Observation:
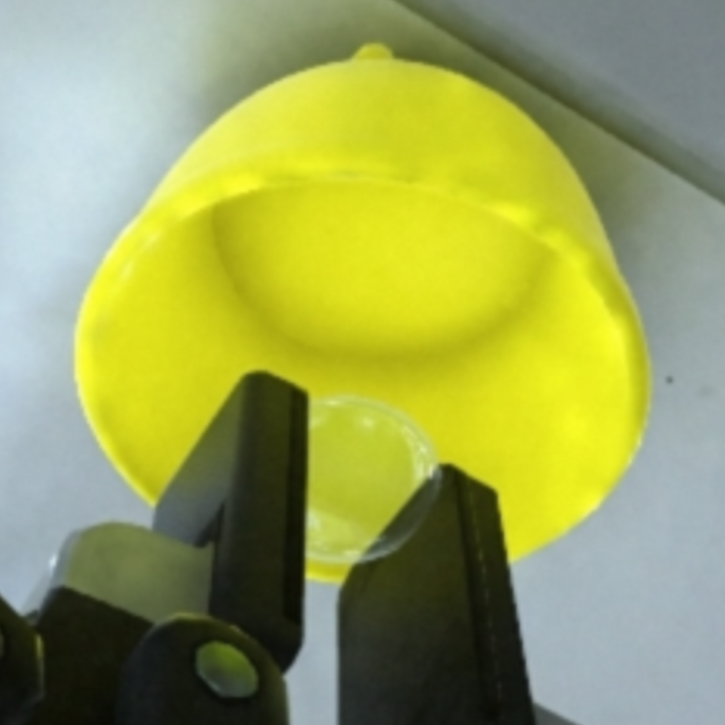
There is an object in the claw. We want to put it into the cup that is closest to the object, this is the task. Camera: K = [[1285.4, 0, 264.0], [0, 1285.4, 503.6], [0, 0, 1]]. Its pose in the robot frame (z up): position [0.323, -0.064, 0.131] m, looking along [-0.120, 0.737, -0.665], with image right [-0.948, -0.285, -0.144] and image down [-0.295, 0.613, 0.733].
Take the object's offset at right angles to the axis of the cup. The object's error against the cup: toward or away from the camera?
Away
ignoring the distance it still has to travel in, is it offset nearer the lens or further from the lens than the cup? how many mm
further from the lens, 3.5 mm
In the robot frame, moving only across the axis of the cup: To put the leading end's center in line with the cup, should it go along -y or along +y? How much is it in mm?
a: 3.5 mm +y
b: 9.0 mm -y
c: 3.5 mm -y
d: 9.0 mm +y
c
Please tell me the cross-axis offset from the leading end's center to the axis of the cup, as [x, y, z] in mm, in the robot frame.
[0.6, -3.5, 0.0]
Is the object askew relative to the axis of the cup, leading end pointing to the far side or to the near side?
far side
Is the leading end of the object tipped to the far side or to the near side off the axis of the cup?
far side
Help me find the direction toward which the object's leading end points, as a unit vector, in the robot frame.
[0.05, 0.19, -0.98]
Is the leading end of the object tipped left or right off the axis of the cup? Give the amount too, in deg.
5 degrees left
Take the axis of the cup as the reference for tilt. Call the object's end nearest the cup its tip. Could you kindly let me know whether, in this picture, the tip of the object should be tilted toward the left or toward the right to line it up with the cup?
The tip should be tilted toward the right.
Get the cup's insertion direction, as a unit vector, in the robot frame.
[0.00, 0.00, -1.00]
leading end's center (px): (342, 464)
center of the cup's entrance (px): (353, 408)
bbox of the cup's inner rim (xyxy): [93, 180, 629, 576]
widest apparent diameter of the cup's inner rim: 536 px
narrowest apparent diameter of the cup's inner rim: 392 px
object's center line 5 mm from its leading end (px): (342, 494)
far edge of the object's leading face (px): (333, 535)
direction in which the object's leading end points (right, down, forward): [0.04, -0.62, 0.79]
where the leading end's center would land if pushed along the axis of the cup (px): (347, 432)
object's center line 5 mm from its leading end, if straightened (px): (337, 500)
